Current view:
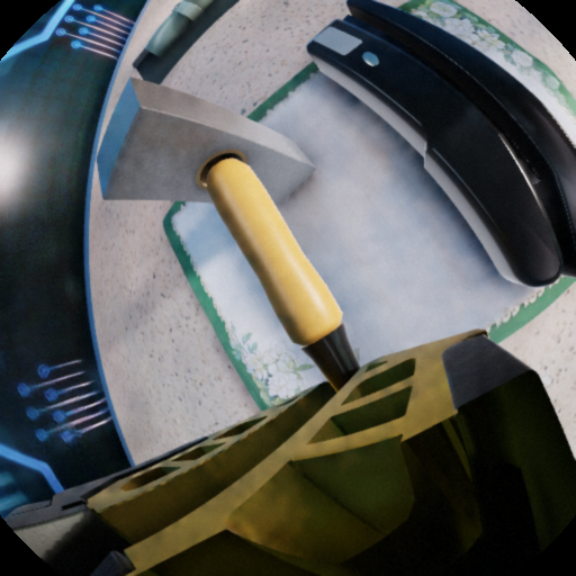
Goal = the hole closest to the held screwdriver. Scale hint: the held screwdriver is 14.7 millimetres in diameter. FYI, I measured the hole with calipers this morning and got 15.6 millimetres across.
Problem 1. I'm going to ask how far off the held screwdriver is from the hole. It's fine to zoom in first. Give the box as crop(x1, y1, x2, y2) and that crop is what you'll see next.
crop(100, 10, 380, 290)
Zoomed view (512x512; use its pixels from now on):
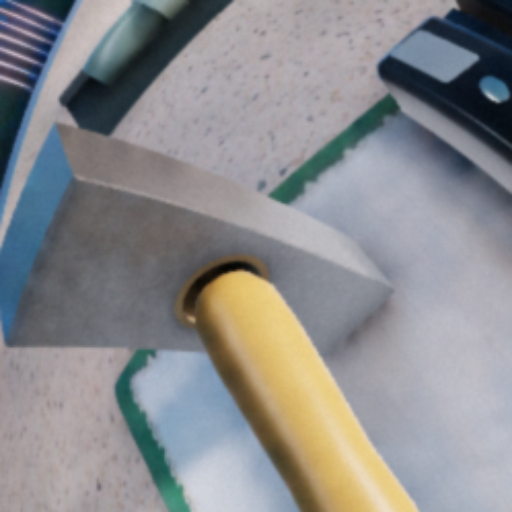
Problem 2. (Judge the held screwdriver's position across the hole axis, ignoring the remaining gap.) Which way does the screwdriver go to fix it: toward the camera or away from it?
Away from the camera, 6.8 mm.
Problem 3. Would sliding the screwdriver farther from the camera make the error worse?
No
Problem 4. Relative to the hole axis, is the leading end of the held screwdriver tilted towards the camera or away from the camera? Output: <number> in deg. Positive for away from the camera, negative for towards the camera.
-3.0
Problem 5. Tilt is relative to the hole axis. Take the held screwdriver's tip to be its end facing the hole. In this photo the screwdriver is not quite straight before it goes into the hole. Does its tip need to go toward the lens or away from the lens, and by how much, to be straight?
Away from the lens, 3.0°
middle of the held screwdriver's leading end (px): [224, 291]
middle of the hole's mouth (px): [222, 294]
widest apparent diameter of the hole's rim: 86 px
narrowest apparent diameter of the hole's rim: 52 px
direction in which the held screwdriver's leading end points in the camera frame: [-0.51, -0.85, 0.11]
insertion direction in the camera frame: [-0.51, -0.85, 0.16]
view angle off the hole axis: 50.5°
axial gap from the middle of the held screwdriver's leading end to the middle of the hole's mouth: 5.3 mm
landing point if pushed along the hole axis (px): [212, 272]
